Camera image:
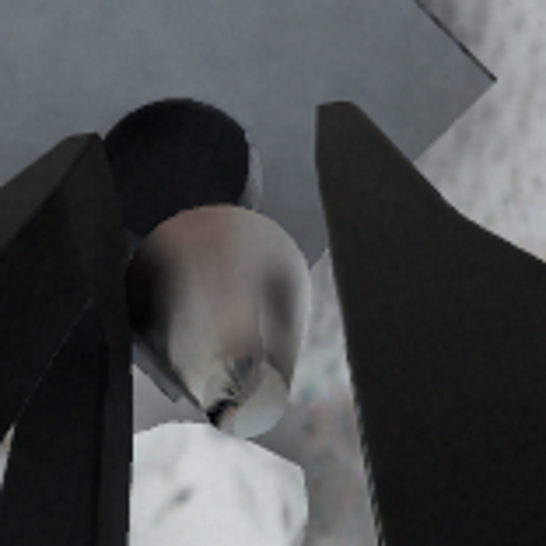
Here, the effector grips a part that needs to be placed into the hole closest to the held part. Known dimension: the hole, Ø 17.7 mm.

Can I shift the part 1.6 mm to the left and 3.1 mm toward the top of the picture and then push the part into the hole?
No. Swing the part's back end 2° to the left and 6° toward the top of the picture, pivoting on its leading end. Then make that move, and slide it straight in.
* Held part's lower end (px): (216, 295)
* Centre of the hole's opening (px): (176, 184)
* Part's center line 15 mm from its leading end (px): (242, 378)
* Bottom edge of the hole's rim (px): (176, 270)
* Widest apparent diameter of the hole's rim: 174 px
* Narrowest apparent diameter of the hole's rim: 170 px
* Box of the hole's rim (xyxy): [90, 98, 262, 269]
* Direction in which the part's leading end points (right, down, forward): [-0.10, -0.15, 0.98]

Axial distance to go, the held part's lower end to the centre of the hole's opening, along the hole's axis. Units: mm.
Unclear from nearly end-on: roughly 16 to 32 mm. A look from the side would settle it.
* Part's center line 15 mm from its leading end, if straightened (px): (234, 357)
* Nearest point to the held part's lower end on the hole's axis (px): (197, 258)
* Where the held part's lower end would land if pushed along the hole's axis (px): (192, 214)
